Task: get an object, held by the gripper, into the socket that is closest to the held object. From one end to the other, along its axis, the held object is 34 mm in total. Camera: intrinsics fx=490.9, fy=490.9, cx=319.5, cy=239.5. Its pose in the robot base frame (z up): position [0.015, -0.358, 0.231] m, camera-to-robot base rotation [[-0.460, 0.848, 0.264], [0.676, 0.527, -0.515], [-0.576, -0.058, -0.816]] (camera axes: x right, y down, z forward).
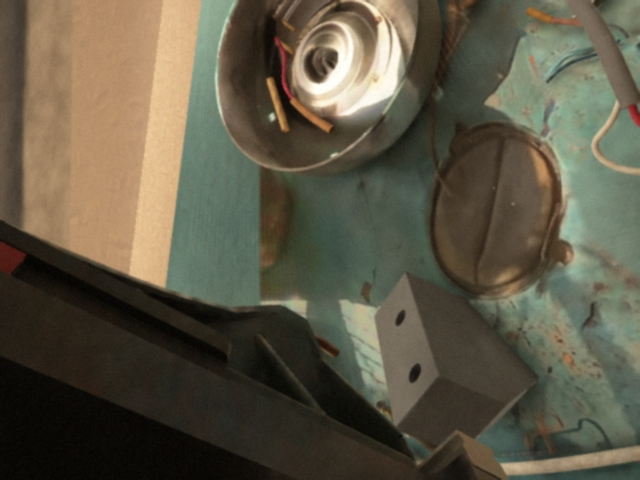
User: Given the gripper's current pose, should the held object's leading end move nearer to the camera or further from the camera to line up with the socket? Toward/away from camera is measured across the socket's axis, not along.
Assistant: Nearer

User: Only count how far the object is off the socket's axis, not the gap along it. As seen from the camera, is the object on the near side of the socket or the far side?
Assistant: far

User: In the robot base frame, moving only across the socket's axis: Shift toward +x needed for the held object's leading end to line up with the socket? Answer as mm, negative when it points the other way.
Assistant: -6.3

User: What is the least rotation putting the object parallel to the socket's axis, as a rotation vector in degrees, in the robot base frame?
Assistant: [9, 8, 8]

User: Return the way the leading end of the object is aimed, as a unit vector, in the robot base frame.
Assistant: [0.20, 0.56, -0.81]

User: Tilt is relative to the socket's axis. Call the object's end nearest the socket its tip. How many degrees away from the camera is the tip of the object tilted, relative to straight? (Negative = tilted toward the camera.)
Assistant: 14°

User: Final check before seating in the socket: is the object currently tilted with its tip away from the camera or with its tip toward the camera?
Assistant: It is tilted with its tip 14° away from the camera.

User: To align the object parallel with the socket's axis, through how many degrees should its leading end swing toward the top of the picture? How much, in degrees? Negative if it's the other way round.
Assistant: 6

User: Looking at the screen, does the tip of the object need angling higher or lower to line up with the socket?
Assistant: Higher
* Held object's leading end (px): [336, 353]
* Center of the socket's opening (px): [414, 373]
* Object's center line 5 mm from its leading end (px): [326, 347]
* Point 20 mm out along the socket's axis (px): [366, 353]
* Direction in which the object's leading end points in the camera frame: [0.75, 0.51, 0.42]
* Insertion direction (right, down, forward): [0.88, 0.41, 0.23]
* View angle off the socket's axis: 61 deg

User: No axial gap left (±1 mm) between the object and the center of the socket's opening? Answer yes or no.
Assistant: No
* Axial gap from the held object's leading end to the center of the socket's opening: 28.3 mm
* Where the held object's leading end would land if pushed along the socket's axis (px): [403, 380]
